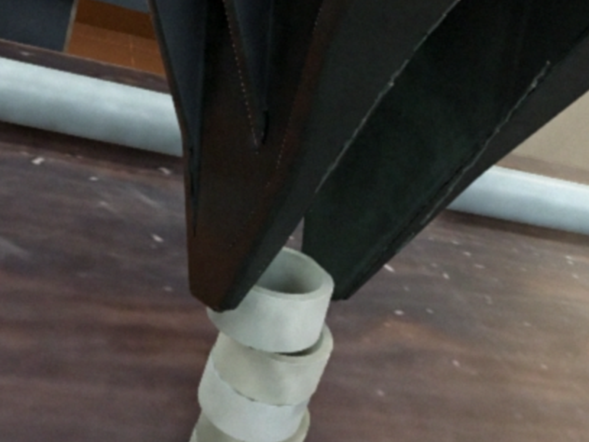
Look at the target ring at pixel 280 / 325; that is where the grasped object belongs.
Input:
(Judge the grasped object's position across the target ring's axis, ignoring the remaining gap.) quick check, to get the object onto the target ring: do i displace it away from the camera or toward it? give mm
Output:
away from the camera, 5.3 mm
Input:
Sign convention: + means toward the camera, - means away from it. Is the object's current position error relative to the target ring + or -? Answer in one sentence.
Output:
The error is +.
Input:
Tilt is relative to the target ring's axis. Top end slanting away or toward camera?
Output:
away
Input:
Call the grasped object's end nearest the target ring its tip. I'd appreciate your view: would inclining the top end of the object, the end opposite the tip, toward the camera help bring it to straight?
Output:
Yes
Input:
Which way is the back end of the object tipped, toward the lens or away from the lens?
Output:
Away from the lens
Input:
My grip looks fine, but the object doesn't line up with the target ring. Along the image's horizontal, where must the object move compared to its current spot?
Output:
To the right of it.
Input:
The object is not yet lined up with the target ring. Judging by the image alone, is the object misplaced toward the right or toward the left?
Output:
Toward the left
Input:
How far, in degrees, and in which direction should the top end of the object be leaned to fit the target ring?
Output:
4° to the right
